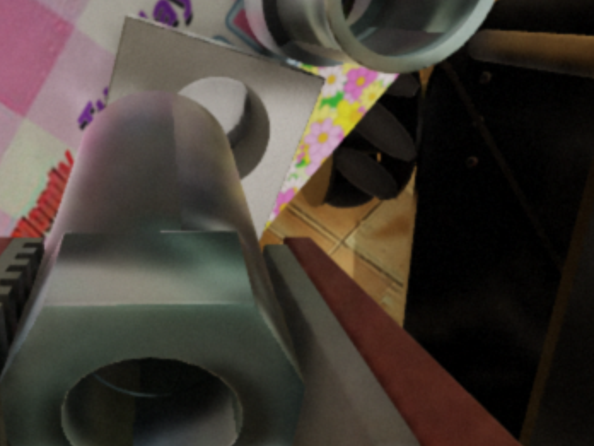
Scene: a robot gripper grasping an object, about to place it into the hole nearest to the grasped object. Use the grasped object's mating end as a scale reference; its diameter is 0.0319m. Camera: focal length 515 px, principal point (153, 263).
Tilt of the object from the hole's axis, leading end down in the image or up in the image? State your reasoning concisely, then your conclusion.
Leading end at (154, 168)
50 mm back along its center line: (152, 332)
If it were straight, that would be at (151, 283)
The difference has a component of 51.0 px down in the image
At about 6.94 px/mm, that's 51.0 / 6.94 = 7.3 mm
Its back end leans asin(7.3 / 50) = 8° that way, so its leading end points up in the image
Final answer: up
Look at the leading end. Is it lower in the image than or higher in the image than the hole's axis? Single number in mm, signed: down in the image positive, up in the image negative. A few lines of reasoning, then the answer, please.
Leading end at (154, 168), hole at (214, 135)
Gap along the axis ≈ 59.3 mm
Pushed straight in, it lands at (156, 116)
Its miss has a component of 18.9 px up in the image
Scale that way ≈ 3.25 px/mm
Offset = 18.9 / 3.25 = 5.8 mm
Final answer: -5.8
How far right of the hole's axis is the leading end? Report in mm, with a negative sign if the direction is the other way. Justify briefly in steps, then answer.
Leading end at (154, 168), hole at (214, 135)
Gap along the axis ≈ 59.3 mm
Pushed straight in, it lands at (156, 116)
Its miss has a component of 58.8 px left
Scale that way ≈ 3.19 px/mm
Offset = 58.8 / 3.19 = 18.4 mm
Final answer: -18.4
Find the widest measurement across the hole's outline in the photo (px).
114 px
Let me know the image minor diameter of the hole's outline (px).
107 px
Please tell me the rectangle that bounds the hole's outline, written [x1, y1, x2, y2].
[159, 77, 269, 187]
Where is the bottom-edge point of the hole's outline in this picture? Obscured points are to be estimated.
(211, 188)
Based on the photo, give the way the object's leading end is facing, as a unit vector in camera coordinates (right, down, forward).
[0.01, -0.57, 0.82]
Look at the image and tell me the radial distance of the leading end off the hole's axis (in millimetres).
19.3 mm
